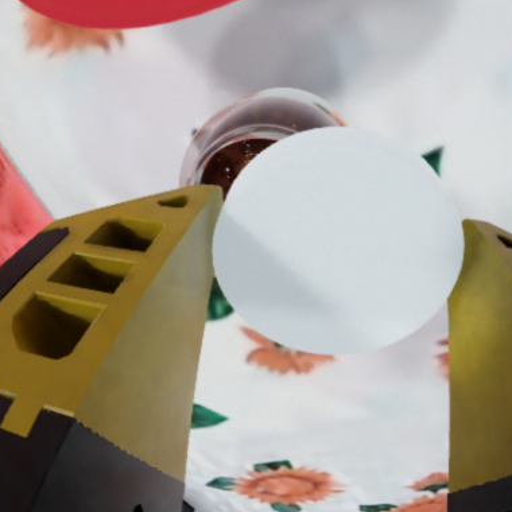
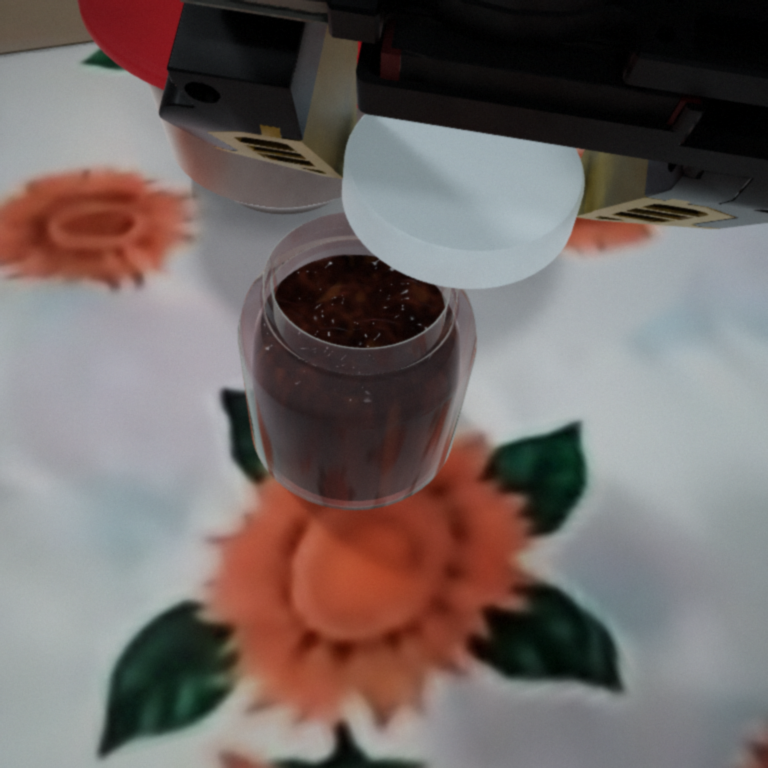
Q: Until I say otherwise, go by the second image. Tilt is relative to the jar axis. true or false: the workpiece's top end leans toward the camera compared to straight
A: true

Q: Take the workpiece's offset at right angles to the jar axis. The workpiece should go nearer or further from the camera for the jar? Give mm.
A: Nearer, 5.8 mm.

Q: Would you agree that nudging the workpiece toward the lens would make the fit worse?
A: No

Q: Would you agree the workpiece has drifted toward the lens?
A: No

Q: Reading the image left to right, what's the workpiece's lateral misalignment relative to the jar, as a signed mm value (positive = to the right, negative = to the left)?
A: +22.0 mm

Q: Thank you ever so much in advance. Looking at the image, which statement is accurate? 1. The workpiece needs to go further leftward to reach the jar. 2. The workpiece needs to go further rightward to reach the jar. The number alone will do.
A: 1

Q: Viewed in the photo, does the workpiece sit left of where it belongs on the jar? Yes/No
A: No
